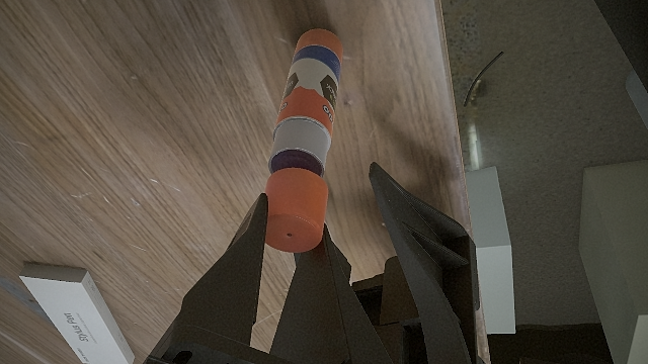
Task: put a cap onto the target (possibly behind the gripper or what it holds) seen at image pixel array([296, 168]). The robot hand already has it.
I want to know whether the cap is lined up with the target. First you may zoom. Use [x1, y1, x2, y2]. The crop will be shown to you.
[240, 130, 380, 270]
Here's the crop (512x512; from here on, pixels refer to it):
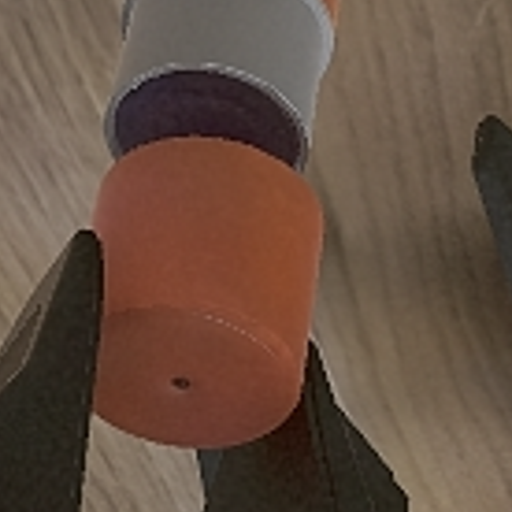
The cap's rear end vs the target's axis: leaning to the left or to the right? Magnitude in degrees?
right, 1 deg
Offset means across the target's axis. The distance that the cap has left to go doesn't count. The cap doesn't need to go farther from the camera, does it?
No, it doesn't.
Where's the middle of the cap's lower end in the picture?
(209, 216)
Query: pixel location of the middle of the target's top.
(205, 141)
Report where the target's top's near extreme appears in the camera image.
(219, 66)
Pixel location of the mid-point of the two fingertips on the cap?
(181, 325)
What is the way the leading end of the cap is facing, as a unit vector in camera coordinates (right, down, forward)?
[0.09, -0.73, 0.68]
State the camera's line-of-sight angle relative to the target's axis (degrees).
45 deg
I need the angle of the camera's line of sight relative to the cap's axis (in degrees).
48 deg
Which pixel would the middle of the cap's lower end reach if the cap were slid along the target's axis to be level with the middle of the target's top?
(217, 177)
